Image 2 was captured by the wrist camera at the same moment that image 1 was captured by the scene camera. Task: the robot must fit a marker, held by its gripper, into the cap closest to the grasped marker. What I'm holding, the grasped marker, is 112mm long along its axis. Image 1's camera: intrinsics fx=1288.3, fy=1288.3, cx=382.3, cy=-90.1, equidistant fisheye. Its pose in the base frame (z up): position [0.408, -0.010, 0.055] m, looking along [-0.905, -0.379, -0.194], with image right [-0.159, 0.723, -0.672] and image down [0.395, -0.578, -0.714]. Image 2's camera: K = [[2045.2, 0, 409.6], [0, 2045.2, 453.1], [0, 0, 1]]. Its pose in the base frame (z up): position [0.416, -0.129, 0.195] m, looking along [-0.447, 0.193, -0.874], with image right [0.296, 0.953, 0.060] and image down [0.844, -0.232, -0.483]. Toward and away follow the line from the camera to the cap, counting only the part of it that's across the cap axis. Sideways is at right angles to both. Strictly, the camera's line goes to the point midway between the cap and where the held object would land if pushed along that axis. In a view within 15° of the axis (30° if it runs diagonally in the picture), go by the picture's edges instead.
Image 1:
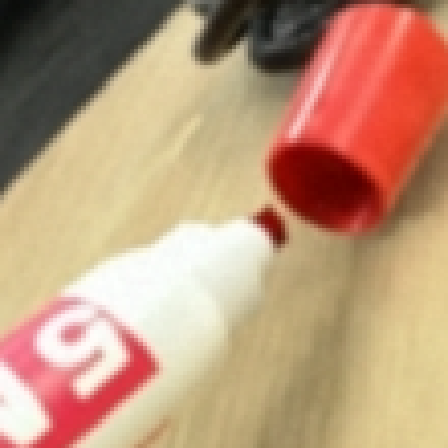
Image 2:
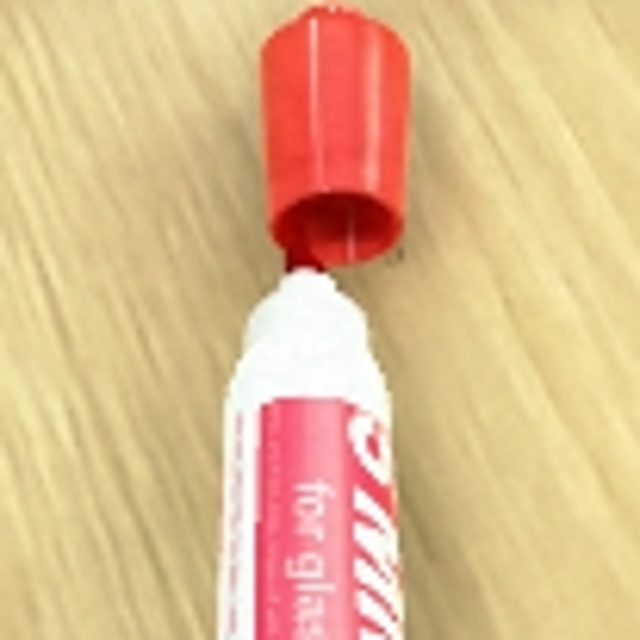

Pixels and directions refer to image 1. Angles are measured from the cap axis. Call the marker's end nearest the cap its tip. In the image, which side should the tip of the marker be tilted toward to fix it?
Left
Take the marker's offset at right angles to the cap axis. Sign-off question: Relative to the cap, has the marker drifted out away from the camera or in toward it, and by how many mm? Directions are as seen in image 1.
Out away from the camera, 3 mm
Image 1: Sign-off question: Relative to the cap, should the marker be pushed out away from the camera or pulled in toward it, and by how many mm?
In toward the camera, 3 mm
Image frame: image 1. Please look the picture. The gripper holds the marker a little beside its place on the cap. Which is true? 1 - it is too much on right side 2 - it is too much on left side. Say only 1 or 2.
2
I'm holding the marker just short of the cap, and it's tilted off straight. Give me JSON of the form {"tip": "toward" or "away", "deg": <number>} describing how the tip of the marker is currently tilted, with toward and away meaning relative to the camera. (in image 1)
{"tip": "away", "deg": 6}
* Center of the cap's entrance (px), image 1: (324, 189)
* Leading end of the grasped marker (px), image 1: (279, 214)
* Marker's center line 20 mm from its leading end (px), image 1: (168, 308)
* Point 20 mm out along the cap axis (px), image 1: (251, 319)
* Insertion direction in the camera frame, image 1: [0.35, -0.53, 0.77]
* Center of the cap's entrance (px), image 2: (336, 229)
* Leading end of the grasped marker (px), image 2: (299, 250)
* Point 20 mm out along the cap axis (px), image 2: (338, 384)
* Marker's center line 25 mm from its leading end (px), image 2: (301, 410)
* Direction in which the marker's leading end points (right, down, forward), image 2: [-0.04, -0.71, 0.70]
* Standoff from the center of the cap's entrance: 4 mm
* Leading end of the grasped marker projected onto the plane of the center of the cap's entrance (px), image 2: (299, 220)
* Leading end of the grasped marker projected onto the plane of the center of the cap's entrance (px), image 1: (293, 190)
